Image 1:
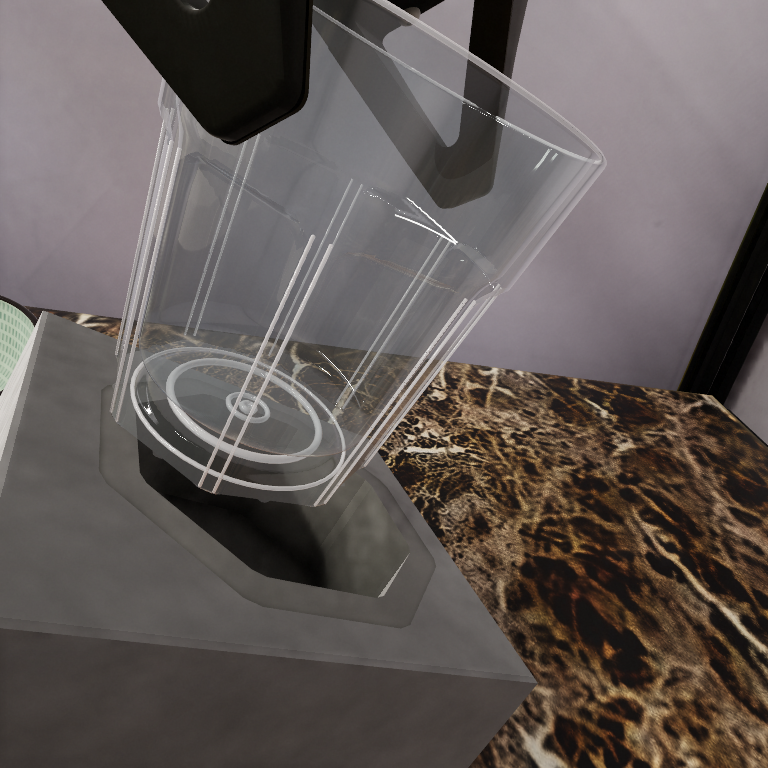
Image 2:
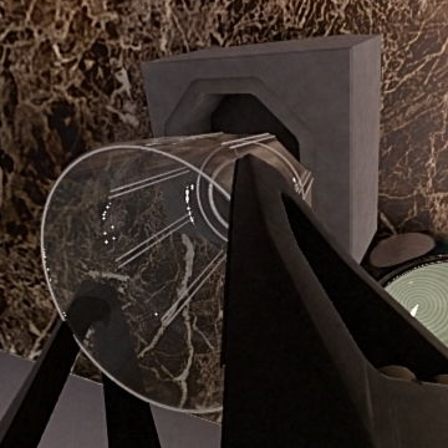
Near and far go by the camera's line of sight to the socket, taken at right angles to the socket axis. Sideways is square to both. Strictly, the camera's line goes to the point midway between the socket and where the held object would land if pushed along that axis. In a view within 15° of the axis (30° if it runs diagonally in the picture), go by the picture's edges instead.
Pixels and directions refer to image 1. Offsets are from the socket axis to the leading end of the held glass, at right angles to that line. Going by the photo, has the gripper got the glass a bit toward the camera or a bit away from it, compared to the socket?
A bit away from the camera, 6 mm.
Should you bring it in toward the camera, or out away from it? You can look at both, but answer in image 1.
In toward the camera
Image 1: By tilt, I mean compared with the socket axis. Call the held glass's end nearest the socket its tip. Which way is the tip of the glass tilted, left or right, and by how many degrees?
Right, 4 degrees
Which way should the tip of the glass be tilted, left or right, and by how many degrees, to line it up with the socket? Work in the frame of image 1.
Left, 4 degrees
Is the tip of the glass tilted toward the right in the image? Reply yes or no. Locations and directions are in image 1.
yes
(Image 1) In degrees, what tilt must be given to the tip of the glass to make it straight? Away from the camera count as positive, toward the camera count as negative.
-11°
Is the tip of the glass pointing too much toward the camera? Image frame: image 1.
No
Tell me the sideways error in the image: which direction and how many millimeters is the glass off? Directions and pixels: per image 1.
Left, 17 mm
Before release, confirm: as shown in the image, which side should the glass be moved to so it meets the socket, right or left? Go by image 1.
Right
